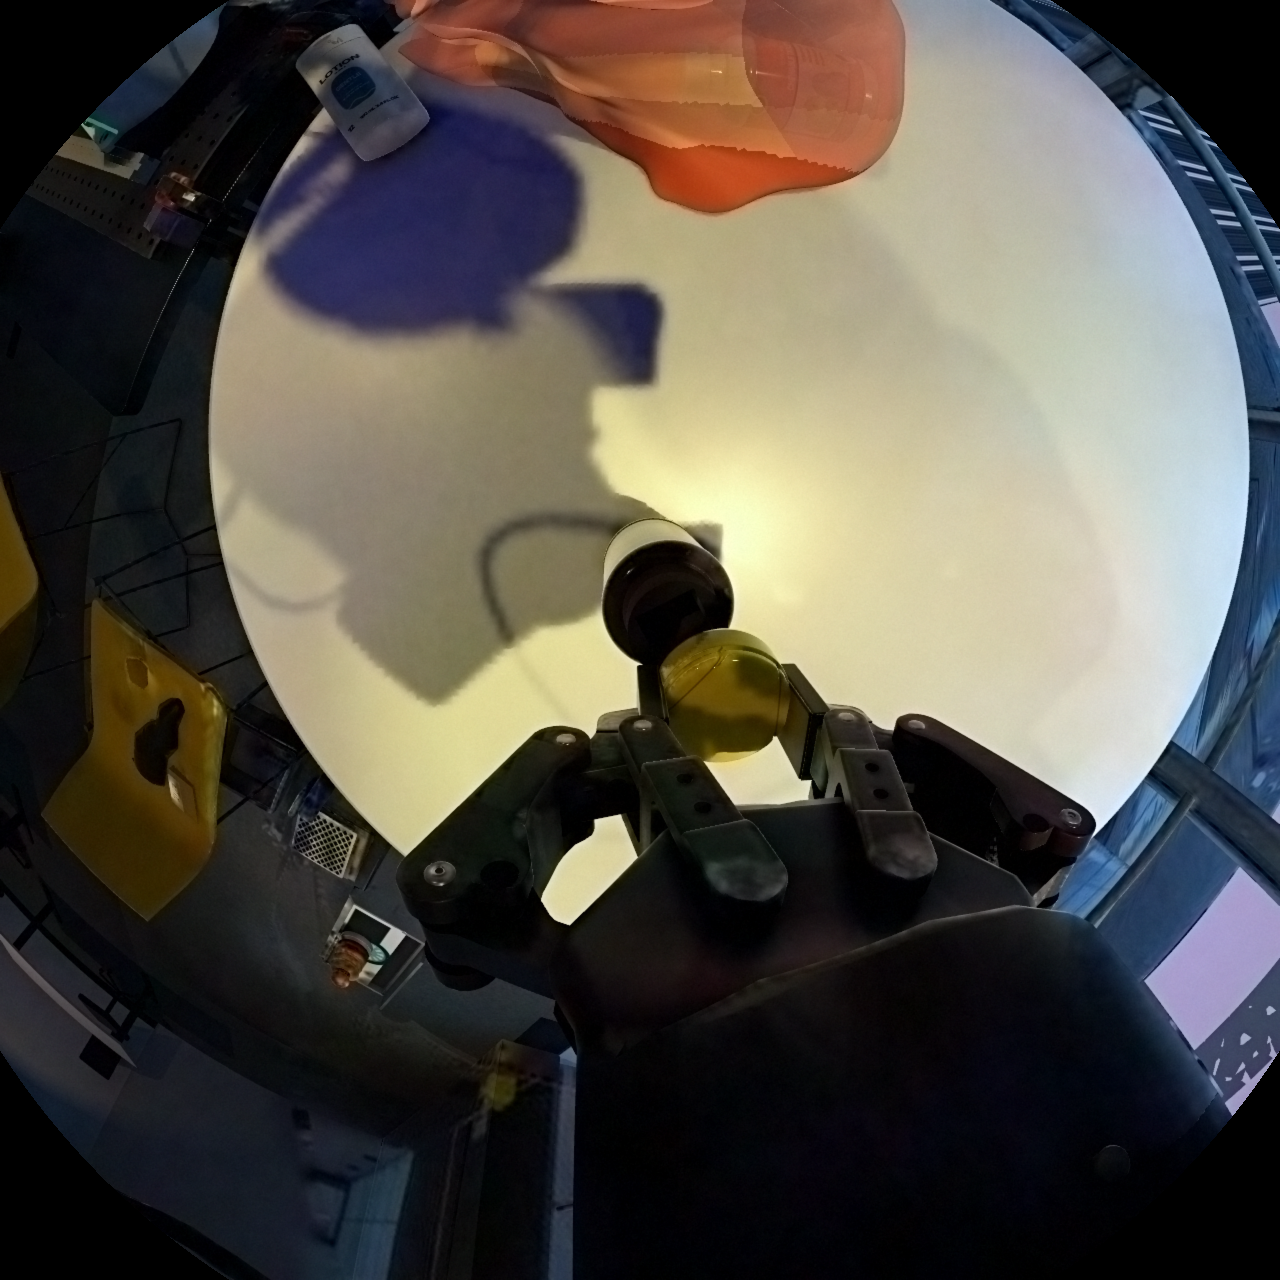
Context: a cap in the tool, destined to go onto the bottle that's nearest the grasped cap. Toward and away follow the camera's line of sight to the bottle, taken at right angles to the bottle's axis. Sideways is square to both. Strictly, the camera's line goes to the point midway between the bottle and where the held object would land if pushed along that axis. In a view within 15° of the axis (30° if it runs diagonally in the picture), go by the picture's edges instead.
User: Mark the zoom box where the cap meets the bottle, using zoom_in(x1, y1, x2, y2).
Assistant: zoom_in(470, 470, 790, 790)
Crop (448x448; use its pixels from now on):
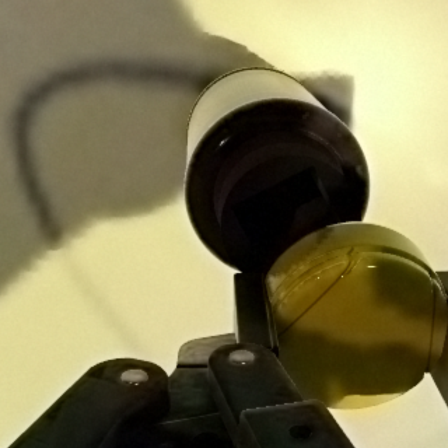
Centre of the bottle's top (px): (291, 225)
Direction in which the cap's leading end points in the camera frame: [-0.05, -0.49, 0.87]
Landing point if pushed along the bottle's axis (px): (339, 281)

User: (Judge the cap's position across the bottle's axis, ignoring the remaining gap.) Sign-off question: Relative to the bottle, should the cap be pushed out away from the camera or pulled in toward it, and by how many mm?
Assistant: In toward the camera, 17.9 mm

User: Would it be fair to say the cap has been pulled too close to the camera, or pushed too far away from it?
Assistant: pushed

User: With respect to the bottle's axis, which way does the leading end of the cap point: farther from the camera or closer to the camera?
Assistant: Closer
